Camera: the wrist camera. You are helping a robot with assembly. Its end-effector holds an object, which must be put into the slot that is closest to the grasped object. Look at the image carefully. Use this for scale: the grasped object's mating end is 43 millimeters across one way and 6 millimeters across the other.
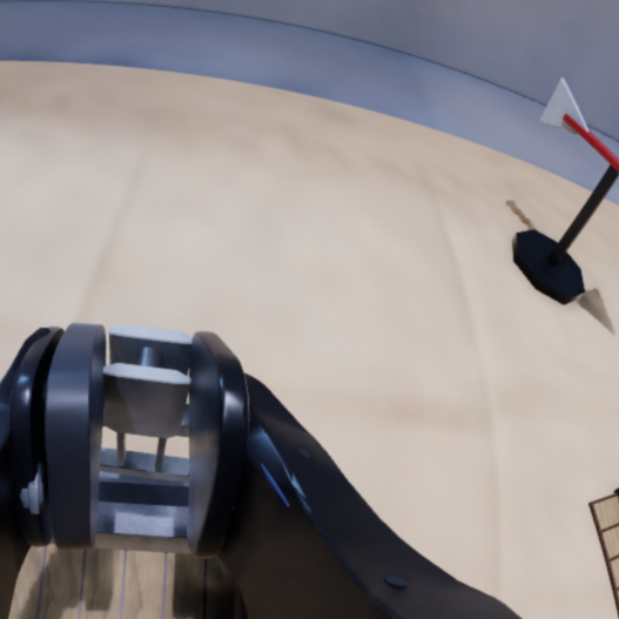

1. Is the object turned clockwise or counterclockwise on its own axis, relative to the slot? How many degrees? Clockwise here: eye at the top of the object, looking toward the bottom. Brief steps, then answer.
Across its bottom, its midline runs from [74, 463] to [204, 480]
Matched to the slot, that would run from [73, 467] to [204, 476]
So it's rolled about 4° clockwise
Answer: clockwise, 4 degrees

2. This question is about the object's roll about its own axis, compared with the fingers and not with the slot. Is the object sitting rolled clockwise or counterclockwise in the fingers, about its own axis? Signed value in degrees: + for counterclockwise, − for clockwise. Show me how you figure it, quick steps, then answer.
Across its bottom, its midline runs from [74, 463] to [204, 480]
Square in the fingers, that would run from [73, 468] to [204, 474]
So it's rolled about 5° clockwise
Answer: -5

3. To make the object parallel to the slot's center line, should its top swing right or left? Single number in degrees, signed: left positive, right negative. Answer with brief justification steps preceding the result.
Bottom at [139, 472]
50 mm back along its center line: [145, 391]
If it were straight, that would be at [144, 391]
The difference has a component of 1.0 px right
At about 4.39 px/mm, that's 1.0 / 4.39 = 0.2 mm
Its top leans asin(0.2 / 50) = 0° that way
Answer: 0

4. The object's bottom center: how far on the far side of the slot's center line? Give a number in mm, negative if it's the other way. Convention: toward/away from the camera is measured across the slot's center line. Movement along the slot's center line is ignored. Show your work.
Bottom at [139, 472], slot at [143, 494]
Gap along the axis ≈ 14.1 mm
Pushed straight in, it lands at [137, 487]
Its miss has a component of 6.3 px away from the camera
Scale that way ≈ 2.8 px/mm
Offset = 6.3 / 2.8 = 2.2 mm
Answer: +2.2
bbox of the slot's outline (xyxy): [76, 479, 209, 507]
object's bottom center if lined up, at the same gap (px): [144, 479]
